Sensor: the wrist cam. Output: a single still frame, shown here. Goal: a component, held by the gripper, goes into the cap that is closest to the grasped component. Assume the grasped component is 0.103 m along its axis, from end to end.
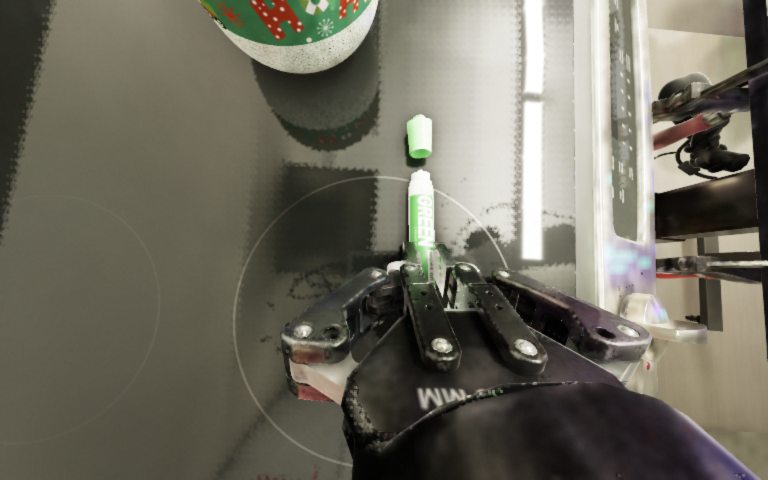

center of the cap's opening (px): (420, 153)
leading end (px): (420, 169)
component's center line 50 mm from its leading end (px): (421, 236)
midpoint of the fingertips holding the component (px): (422, 255)
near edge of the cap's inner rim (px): (420, 149)
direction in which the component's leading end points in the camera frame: [0.00, -0.99, 0.11]
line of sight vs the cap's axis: 65°
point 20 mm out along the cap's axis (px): (421, 180)
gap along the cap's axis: 11.5 mm
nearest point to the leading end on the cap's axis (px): (420, 168)
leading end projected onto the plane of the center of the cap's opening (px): (419, 155)
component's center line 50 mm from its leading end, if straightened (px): (422, 236)
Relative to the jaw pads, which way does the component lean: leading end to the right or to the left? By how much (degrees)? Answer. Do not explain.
left, 1°
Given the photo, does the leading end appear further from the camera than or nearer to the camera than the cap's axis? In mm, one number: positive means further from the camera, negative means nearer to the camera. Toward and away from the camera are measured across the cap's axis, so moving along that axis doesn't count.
2.1
